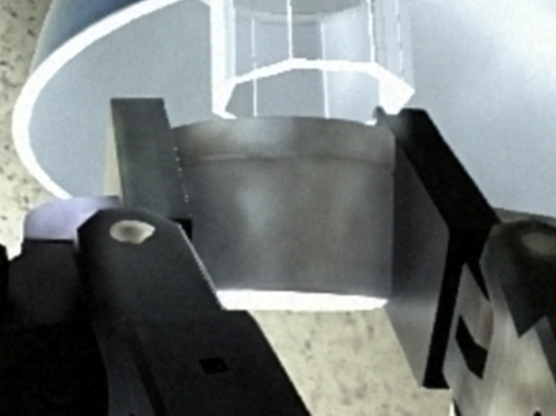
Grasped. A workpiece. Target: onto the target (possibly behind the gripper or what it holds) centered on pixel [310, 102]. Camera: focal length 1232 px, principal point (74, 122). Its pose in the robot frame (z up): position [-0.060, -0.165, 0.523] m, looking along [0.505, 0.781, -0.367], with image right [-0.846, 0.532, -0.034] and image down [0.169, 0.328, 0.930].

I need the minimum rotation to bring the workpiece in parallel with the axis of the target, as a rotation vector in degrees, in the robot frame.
[9, -5, 0]
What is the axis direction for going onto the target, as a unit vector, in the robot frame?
[0.00, 0.00, -1.00]
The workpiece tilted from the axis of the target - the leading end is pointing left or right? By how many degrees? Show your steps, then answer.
Leading end at (273, 139)
20 mm back along its center line: (273, 289)
If it were straight, that would be at (277, 285)
The difference has a component of 4.2 px left
At about 7.85 px/mm, that's 4.2 / 7.85 = 0.5 mm
Its rear end leans asin(0.5 / 20) = 1° that way, so its leading end points right
Answer: 1° right
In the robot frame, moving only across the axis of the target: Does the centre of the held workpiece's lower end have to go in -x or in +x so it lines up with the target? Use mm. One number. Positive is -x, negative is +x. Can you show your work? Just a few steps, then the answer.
Move right ≈ 5.0 mm, along [-0.93, 0.38, 0.00]
Move away from the camera ≈ -2.7 mm, along [0.38, 0.93, 0.00]
x: 5.0 × -0.93 + -2.7 × 0.38 = -5.7 mm
Answer: 5.7
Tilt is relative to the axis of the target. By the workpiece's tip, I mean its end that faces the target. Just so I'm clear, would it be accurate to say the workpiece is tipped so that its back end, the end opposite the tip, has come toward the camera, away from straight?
No
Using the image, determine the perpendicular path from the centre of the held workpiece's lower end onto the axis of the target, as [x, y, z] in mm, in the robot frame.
[-5.6, -0.7, 0.0]
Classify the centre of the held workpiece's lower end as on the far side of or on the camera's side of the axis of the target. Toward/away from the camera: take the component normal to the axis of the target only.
Far side
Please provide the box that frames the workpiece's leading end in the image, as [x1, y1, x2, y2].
[155, 114, 395, 159]
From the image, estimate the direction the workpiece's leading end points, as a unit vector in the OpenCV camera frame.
[0.03, -0.98, 0.20]
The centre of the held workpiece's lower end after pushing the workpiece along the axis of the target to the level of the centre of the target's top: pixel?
(272, 111)
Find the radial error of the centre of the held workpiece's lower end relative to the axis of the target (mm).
5.7
